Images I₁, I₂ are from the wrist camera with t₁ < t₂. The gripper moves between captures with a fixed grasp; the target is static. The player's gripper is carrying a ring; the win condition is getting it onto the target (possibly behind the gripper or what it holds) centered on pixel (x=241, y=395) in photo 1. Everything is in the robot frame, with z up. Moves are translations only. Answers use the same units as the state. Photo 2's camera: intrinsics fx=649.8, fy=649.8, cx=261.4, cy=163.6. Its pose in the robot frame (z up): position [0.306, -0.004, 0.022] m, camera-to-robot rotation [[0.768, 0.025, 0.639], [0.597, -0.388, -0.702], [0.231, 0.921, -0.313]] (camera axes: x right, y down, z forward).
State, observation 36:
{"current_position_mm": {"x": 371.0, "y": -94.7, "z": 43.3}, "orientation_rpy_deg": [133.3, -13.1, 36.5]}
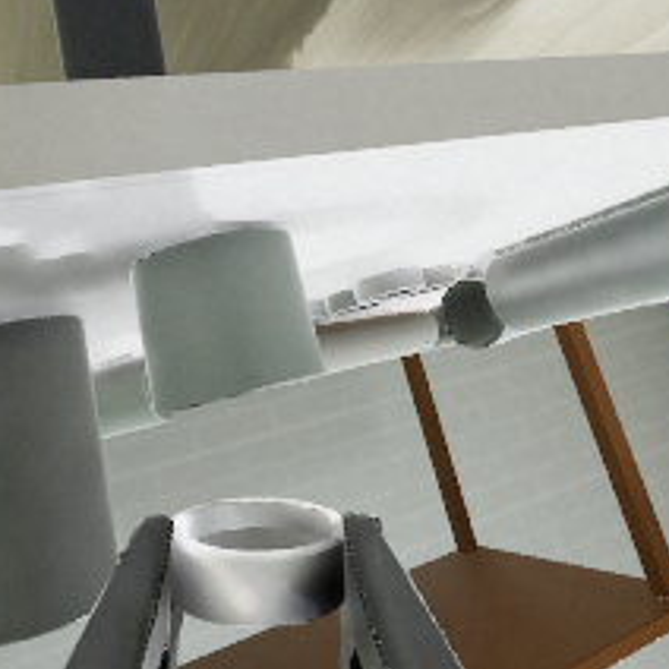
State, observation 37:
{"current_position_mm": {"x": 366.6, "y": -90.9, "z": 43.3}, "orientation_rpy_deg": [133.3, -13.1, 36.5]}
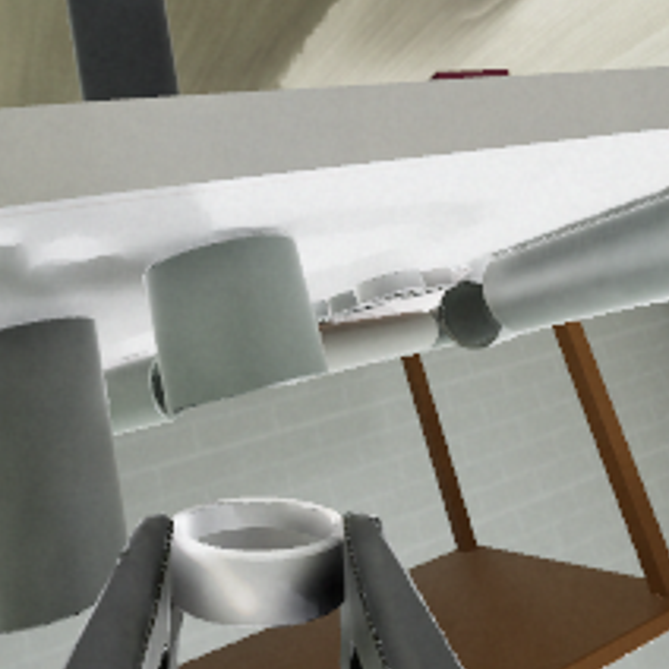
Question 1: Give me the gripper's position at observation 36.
{"x": 371.0, "y": -94.7, "z": 43.3}
